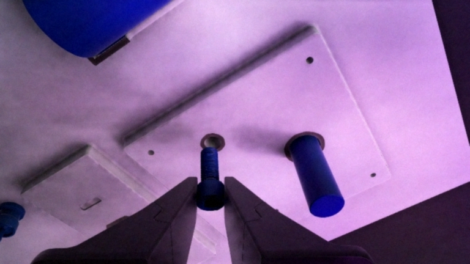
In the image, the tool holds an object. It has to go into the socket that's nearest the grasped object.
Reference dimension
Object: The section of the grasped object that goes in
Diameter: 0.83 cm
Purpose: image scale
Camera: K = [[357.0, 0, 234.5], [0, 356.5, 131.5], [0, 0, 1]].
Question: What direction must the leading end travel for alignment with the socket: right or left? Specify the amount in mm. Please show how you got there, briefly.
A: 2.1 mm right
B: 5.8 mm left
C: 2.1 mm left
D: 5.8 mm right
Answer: Leading end at (209,152), socket at (212,143)
Gap along the axis ≈ 12.7 mm
Pushed straight in, it lands at (208,135)
Its miss has a component of 4.1 px left
Scale that way ≈ 1.98 px/mm
Offset = 4.1 / 1.98 = 2.1 mm
Answer: A
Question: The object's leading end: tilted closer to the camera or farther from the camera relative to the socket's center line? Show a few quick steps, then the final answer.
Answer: If it were straight, the object would be seen about 42° from end-on
It's seen about 50° from end-on
Its rear end leans 50 - 42 = 8° farther from the camera, so its leading end points closer to the camera
Answer: closer
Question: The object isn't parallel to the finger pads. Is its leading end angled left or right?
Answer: left
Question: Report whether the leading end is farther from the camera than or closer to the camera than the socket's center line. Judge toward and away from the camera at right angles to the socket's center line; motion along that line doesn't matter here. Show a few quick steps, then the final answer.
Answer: Leading end at (209,152), socket at (212,143)
Gap along the axis ≈ 12.7 mm
Pushed straight in, it lands at (208,135)
Its miss has a component of 7.8 px closer to the camera
Scale that way ≈ 1.52 px/mm
Offset = 7.8 / 1.52 = 5.1 mm
Answer: closer
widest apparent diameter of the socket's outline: 17 px
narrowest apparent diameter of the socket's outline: 13 px
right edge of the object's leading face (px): (217,152)
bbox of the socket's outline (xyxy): [204, 136, 221, 149]
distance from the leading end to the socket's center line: 5.5 mm
